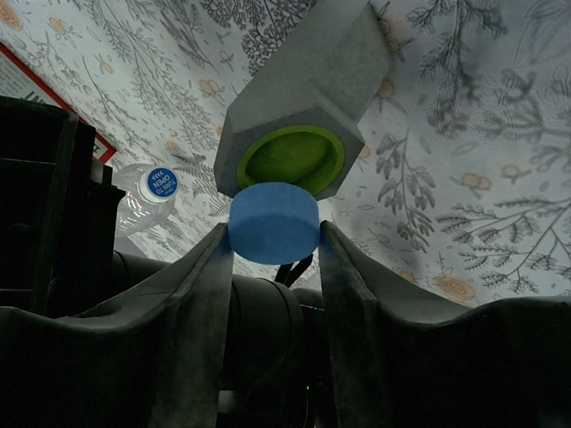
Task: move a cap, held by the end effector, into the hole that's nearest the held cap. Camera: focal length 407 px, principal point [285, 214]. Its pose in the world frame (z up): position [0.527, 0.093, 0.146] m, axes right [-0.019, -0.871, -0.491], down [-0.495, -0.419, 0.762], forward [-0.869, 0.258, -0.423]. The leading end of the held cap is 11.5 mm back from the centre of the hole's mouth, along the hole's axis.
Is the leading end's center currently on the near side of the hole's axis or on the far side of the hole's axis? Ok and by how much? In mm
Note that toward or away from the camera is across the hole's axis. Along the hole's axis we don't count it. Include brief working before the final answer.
Leading end at [274, 211], hole at [291, 168]
Gap along the axis ≈ 11.5 mm
Pushed straight in, it lands at [267, 188]
Its miss has a component of 11.5 px to the far side
Scale that way ≈ 1.74 px/mm
Offset = 11.5 / 1.74 = 6.6 mm
Answer: Far side, 6.6 mm
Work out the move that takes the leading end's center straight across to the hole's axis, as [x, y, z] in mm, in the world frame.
[8.0, -6.4, -7.4]
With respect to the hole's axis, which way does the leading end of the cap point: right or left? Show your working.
Leading end at [274, 211]
10 mm back along its center line: [273, 233]
If it were straight, that would be at [280, 233]
The difference has a component of 6.3 px left
At about 2.83 px/mm, that's 6.3 / 2.83 = 2.2 mm
Its rear end leans asin(2.2 / 10) = 13° that way, so its leading end points right
Answer: Right
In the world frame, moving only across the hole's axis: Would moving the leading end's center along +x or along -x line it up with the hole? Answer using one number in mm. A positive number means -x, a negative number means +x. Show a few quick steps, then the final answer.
Move right ≈ 10.8 mm, along [0.14, -0.71, -0.69]
Move to the far side ≈ -6.6 mm, along [-0.98, -0.18, -0.01]
x: 10.8 × 0.14 + -6.6 × -0.98 = 8.0 mm
Answer: -8.0
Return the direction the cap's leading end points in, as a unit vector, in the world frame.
[-0.15, 0.49, -0.86]
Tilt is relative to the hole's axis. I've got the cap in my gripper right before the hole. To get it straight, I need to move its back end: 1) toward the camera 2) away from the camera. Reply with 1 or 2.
2
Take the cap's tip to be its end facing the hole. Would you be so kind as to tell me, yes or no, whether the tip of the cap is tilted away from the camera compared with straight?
Yes
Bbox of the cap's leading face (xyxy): [229, 181, 318, 236]
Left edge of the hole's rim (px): [246, 182]
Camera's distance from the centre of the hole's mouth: 15.2 cm
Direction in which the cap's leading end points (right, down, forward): [0.00, -0.79, 0.62]
